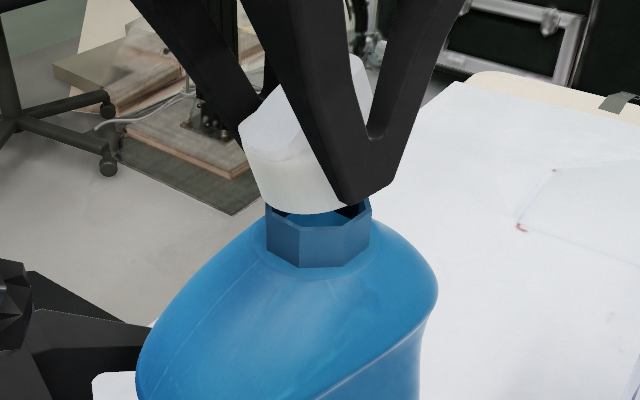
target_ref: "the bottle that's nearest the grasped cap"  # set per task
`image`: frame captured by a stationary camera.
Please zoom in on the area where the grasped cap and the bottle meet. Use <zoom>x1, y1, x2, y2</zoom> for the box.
<zoom>230, 80, 410, 260</zoom>
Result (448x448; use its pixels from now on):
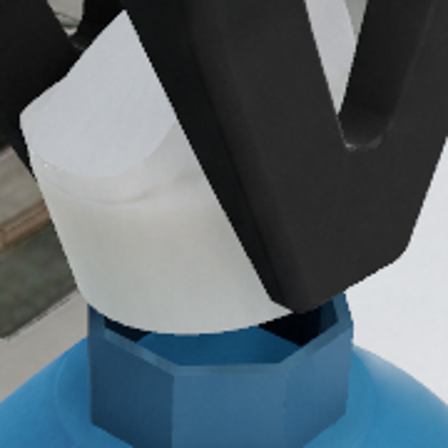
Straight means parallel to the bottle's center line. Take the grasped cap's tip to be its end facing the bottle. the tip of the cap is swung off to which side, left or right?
right
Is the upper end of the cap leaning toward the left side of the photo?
Yes
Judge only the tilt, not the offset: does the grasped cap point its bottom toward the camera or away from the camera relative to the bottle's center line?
away
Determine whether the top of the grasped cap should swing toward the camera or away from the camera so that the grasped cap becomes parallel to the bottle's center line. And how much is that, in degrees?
away, 5°
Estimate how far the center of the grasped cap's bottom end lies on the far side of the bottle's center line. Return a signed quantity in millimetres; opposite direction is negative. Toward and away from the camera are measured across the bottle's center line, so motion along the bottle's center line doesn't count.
5
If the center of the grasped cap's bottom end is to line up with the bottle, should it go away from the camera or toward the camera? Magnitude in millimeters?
toward, 5 mm
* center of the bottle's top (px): (217, 297)
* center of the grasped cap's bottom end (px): (232, 228)
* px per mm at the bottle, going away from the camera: 5.8
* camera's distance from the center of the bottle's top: 15.9 cm
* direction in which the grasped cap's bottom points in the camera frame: [0.23, 0.77, 0.60]
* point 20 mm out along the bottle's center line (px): (225, 110)
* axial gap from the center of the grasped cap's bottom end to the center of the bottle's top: 5 mm
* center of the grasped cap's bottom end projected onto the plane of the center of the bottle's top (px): (230, 271)
